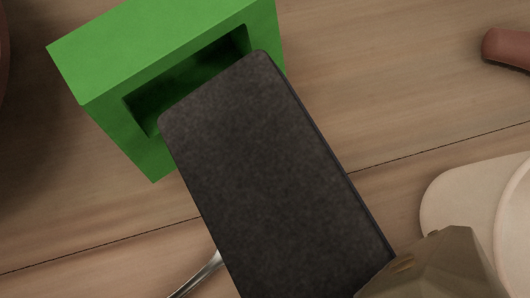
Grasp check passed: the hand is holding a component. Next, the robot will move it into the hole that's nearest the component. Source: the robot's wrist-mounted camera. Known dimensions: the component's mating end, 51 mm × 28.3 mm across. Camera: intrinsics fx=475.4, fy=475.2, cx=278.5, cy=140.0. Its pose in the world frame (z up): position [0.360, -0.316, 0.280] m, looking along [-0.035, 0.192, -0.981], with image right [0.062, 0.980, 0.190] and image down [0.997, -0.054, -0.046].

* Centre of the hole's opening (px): x=195, y=83
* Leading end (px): x=219, y=90
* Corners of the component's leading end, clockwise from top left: x=154, y=113, x=258, y=44, x=278, y=69, x=187, y=129
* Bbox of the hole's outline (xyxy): [118, 21, 257, 139]
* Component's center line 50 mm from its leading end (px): x=278, y=196
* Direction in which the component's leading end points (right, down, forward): [-0.48, -0.83, 0.30]
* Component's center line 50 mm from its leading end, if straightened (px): x=291, y=182
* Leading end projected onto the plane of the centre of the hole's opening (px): x=212, y=81
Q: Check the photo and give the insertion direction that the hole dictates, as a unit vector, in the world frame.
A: [-0.76, -0.44, -0.48]
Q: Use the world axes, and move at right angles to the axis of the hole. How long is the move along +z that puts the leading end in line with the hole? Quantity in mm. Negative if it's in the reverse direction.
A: +4.3
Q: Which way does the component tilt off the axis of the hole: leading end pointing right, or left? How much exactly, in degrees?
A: Right, 8°
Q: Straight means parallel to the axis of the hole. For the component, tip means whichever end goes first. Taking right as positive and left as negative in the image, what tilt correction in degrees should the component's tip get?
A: -8°
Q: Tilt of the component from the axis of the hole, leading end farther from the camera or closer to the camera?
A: Closer
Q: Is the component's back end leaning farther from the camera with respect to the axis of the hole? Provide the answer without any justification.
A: Yes
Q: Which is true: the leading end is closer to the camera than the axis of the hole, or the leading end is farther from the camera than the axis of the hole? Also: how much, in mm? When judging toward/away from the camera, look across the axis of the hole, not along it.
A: Farther, 5.9 mm
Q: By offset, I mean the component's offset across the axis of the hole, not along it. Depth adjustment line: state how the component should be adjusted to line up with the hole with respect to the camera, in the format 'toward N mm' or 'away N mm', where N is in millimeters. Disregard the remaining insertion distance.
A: toward 5.9 mm
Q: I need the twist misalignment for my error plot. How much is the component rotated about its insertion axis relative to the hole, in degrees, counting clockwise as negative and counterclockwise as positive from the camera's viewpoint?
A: 16°
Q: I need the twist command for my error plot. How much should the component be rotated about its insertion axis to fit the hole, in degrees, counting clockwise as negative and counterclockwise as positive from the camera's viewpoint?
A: -16°
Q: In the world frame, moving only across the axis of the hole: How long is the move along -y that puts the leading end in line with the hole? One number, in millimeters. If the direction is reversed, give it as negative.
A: +7.2
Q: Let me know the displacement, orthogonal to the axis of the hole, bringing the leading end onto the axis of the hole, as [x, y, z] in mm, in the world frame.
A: [1.5, -7.2, 4.3]
